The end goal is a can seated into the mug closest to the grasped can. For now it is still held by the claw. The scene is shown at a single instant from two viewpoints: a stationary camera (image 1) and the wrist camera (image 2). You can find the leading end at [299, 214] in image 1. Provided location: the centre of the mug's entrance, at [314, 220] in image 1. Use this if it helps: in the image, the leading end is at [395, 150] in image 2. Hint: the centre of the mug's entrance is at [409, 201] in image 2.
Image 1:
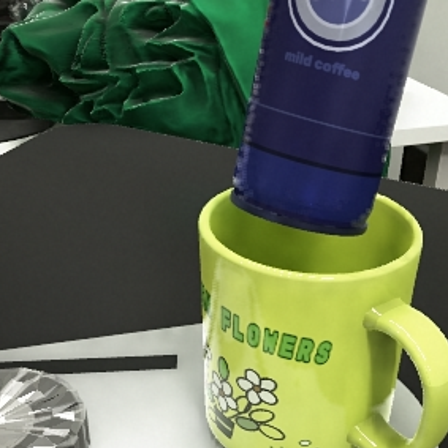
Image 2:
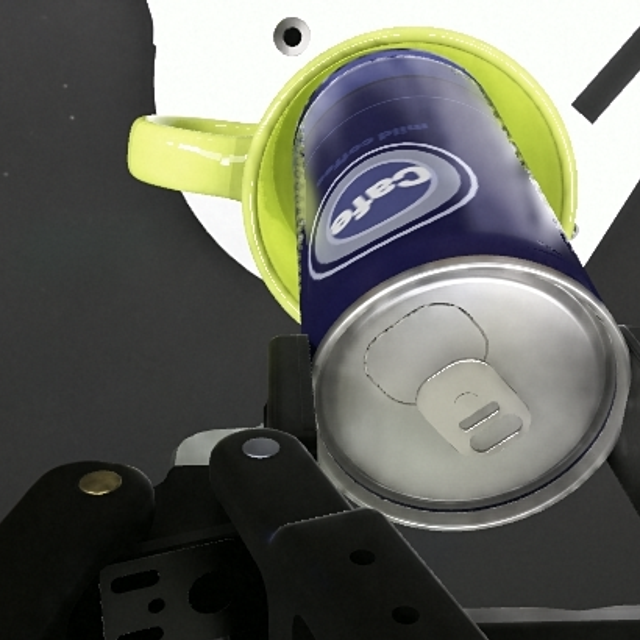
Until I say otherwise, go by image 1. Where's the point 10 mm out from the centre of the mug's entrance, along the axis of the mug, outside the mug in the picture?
[315, 197]
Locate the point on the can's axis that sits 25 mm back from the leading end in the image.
[315, 146]
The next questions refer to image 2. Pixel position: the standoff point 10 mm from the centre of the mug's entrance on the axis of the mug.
[413, 207]
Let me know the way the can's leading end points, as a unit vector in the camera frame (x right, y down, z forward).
[-0.03, -0.53, 0.85]
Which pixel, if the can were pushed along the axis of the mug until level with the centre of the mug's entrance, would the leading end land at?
[393, 147]
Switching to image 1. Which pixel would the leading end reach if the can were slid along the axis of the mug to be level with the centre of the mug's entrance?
[298, 235]
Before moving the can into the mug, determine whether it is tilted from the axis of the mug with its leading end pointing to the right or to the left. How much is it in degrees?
9° left
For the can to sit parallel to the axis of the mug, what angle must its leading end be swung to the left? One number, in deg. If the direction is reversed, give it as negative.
-9
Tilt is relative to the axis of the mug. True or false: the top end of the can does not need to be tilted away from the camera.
True
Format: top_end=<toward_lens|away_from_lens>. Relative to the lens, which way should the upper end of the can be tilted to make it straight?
top_end=toward_lens
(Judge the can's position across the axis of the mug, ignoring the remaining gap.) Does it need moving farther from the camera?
Yes.
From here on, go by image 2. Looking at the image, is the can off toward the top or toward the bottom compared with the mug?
It's off toward the top of the image.
